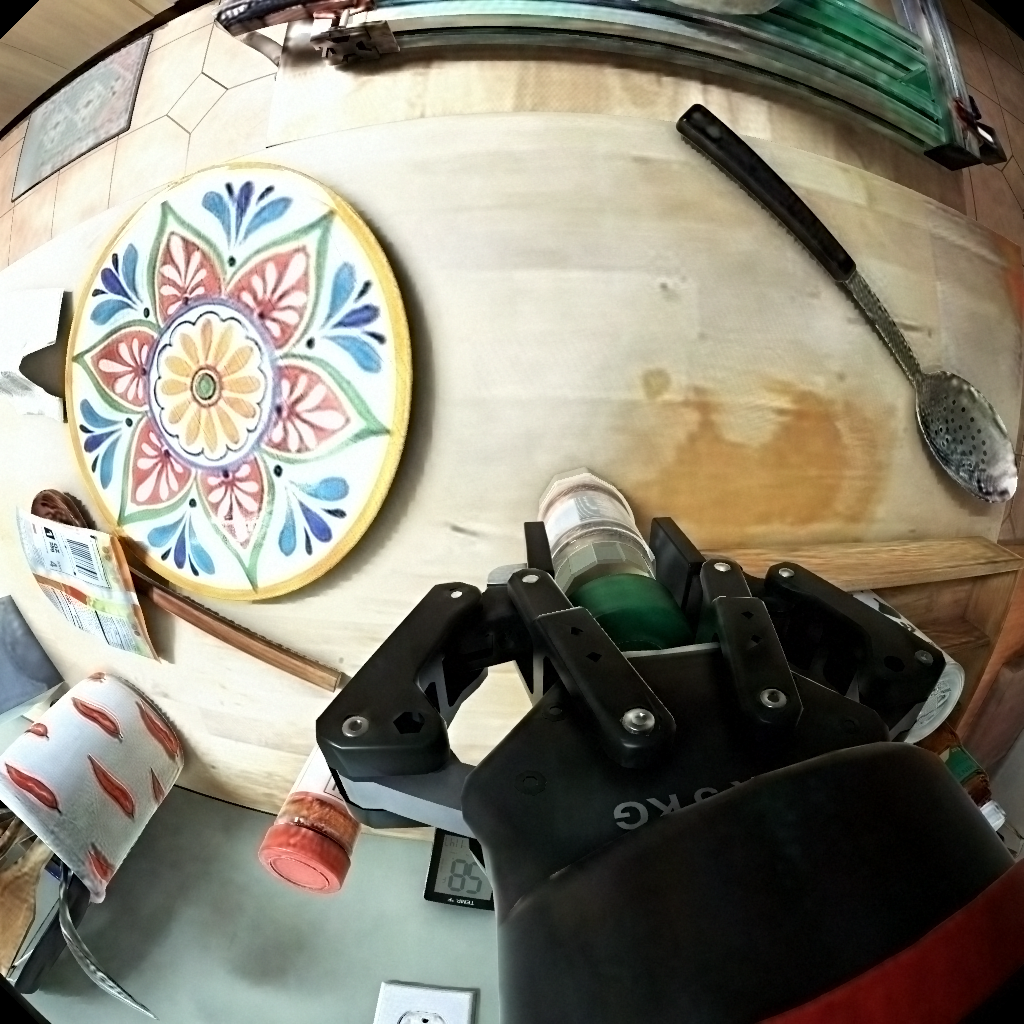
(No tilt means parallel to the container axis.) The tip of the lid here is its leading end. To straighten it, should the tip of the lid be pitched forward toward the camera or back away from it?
The tip should be pitched back away from the camera.
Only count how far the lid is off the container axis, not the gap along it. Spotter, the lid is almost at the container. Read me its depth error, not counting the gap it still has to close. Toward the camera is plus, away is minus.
-2 mm
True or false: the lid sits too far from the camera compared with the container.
True
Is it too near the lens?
No
